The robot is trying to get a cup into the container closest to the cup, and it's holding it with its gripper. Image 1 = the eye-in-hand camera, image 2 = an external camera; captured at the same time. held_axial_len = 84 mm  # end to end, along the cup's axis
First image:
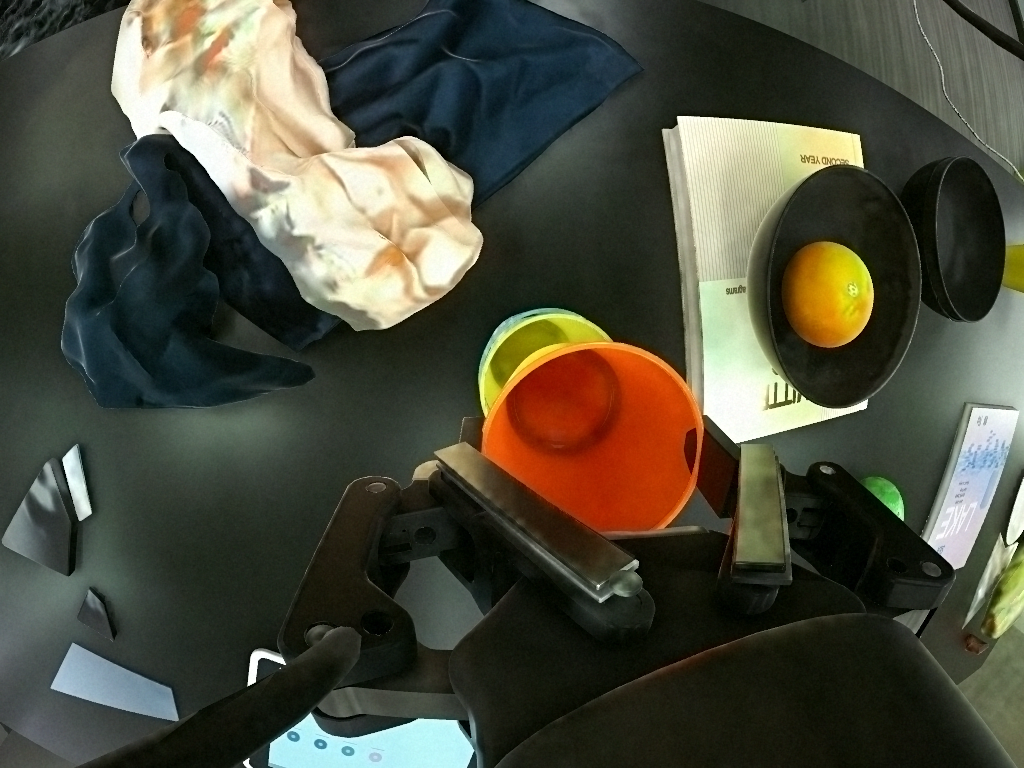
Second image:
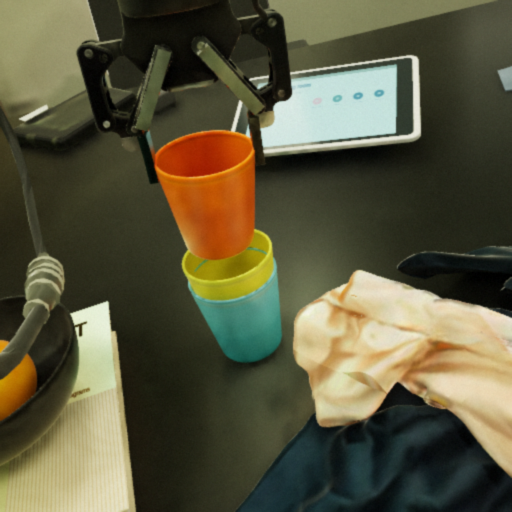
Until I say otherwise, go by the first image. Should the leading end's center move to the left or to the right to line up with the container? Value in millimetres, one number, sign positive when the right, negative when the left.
-2.1
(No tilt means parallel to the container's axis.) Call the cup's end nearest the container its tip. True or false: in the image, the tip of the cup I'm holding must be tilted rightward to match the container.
False
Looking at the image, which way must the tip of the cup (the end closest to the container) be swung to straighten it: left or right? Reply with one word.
left
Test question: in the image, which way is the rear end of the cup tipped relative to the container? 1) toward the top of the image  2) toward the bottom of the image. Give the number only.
1
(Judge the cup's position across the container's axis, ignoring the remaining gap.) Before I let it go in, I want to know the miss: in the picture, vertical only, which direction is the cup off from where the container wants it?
Down
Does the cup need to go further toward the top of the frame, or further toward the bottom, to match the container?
Further toward the top
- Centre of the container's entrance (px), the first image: (555,389)
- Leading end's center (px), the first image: (563,399)
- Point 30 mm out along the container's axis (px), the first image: (568,405)
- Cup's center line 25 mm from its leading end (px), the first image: (570,412)
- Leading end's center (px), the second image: (221,242)
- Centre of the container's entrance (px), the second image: (226,253)
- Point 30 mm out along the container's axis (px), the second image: (217,223)
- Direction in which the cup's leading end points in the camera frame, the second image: [0.12, 0.80, 0.59]
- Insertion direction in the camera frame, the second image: [0.21, 0.80, 0.56]
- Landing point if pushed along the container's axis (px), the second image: (223,251)
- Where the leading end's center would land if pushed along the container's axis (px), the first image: (559,394)
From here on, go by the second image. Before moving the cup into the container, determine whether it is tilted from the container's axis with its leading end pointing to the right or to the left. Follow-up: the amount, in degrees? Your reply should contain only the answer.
Left, 5°
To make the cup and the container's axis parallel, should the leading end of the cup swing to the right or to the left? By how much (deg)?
Right, 5°
